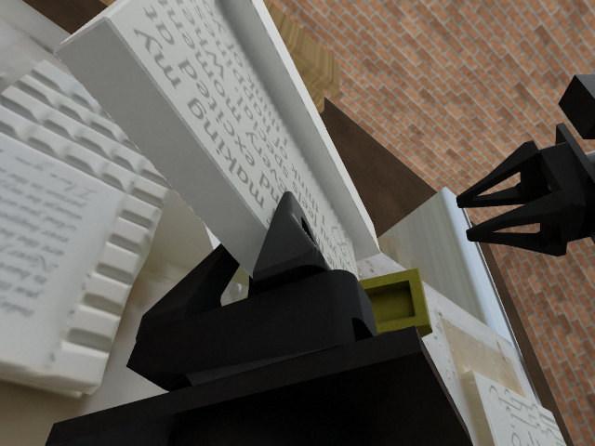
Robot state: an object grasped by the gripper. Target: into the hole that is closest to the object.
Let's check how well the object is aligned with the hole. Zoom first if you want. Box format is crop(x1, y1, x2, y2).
crop(220, 100, 520, 400)
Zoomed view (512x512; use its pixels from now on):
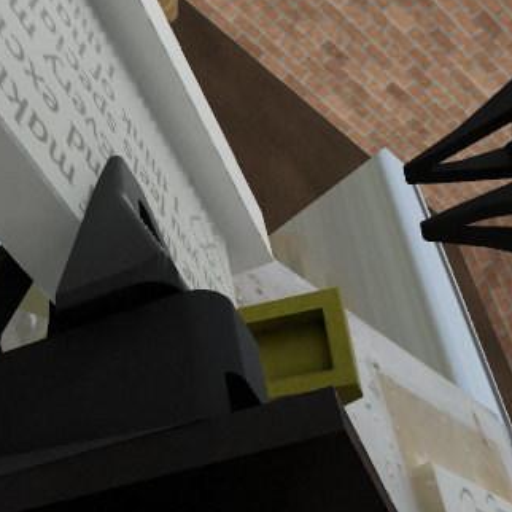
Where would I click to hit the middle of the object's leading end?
(222, 252)
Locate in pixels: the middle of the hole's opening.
(283, 345)
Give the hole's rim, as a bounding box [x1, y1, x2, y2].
[238, 307, 333, 385]
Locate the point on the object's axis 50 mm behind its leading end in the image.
(182, 182)
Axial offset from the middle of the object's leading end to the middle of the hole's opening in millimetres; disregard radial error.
102.6 mm
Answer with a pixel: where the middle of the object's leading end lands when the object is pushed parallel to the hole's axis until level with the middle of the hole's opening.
(280, 350)
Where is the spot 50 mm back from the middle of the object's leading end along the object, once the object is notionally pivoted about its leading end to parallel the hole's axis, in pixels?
(184, 188)
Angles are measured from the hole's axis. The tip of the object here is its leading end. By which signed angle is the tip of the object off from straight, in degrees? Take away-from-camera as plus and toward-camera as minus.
-5°
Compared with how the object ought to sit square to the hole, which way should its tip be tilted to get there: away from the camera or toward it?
Away from the camera
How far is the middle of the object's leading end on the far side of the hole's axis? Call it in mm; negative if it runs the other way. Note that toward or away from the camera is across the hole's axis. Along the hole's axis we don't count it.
-1.7
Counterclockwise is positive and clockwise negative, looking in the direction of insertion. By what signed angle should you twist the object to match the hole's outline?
-6°
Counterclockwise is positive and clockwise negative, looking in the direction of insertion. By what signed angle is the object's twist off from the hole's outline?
+6°
